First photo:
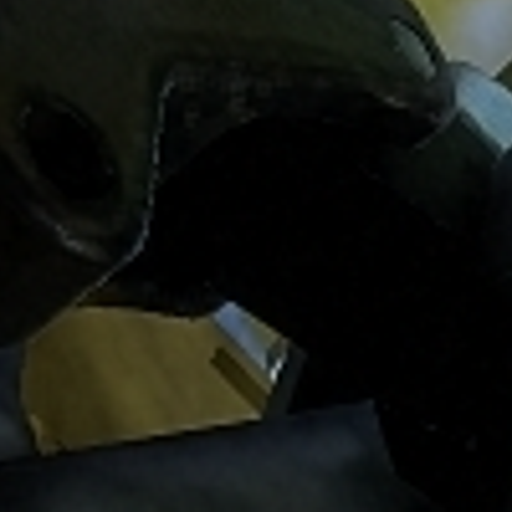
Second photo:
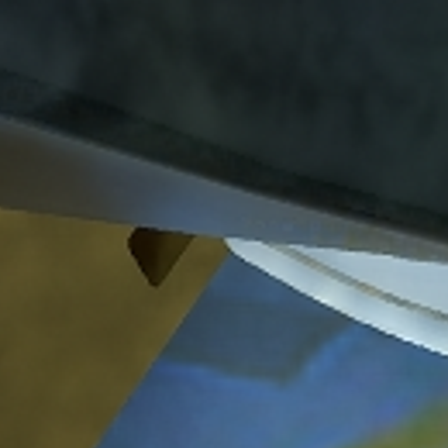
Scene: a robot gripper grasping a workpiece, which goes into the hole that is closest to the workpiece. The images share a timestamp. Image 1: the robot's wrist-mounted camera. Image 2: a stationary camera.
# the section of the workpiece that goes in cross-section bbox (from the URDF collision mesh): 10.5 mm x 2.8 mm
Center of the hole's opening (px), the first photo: [251, 391]
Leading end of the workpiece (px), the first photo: [272, 372]
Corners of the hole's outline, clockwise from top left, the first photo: [218, 342], [292, 418], [285, 440], [210, 363]
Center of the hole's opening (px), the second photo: [195, 189]
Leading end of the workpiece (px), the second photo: [237, 223]
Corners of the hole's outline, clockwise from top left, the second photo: [235, 88], [263, 138], [154, 292], [124, 242]
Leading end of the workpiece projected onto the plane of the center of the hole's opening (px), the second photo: [204, 219]
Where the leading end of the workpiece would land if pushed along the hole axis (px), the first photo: [257, 384]
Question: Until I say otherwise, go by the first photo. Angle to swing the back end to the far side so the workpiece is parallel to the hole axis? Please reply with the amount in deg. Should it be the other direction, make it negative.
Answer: 0.1
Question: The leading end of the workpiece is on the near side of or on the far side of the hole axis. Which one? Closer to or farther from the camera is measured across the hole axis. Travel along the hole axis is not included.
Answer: Far side
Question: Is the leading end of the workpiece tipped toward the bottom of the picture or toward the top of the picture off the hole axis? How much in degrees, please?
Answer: 0.3° up
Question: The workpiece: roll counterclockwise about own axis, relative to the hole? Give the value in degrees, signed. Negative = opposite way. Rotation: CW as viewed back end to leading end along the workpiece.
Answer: 24.8
